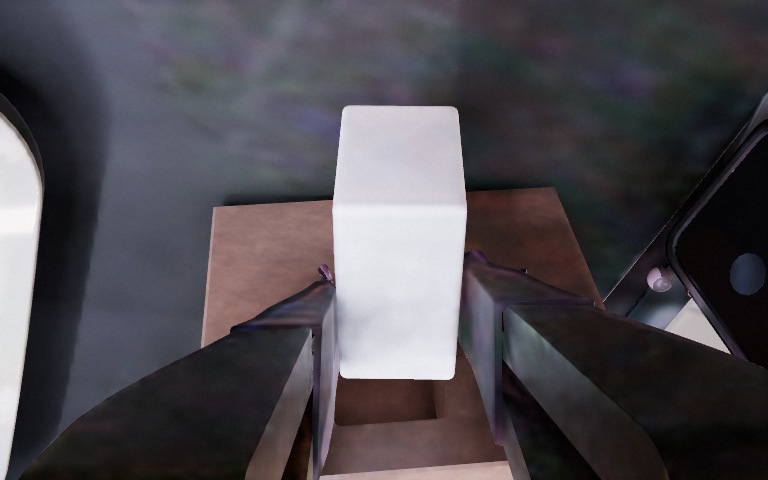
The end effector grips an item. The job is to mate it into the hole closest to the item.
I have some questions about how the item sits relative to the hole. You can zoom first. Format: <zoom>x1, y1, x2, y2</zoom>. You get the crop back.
<zoom>160, 60, 580, 480</zoom>
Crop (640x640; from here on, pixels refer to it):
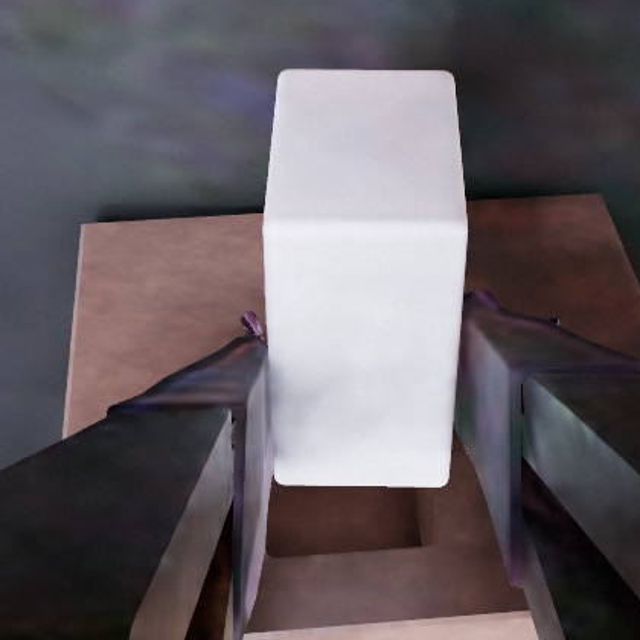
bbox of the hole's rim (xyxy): [248, 368, 447, 559]
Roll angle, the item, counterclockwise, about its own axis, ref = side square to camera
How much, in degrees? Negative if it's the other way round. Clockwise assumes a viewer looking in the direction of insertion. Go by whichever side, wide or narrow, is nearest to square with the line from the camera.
0
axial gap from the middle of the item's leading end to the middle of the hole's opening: 10.0 mm
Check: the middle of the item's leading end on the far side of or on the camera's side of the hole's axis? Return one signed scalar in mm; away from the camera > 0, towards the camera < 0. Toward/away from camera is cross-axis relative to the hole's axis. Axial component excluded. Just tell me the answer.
0.2
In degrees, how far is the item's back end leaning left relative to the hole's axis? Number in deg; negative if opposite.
0
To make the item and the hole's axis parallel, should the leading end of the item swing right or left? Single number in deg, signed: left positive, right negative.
0
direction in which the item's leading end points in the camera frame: [0.00, 0.77, 0.63]
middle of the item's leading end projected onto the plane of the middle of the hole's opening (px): [361, 455]
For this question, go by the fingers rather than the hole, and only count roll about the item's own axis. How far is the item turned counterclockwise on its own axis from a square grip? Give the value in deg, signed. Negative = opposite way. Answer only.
-4
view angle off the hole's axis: 43°
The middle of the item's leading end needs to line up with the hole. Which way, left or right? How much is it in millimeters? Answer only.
2.5 mm left
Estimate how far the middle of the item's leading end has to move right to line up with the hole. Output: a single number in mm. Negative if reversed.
-2.5
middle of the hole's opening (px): [341, 456]
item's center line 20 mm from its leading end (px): [363, 266]
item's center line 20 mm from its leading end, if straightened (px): [363, 266]
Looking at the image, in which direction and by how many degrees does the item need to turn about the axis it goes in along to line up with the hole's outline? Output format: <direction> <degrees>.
counterclockwise 6
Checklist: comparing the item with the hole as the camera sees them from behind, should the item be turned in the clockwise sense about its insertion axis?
No
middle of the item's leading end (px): [361, 397]
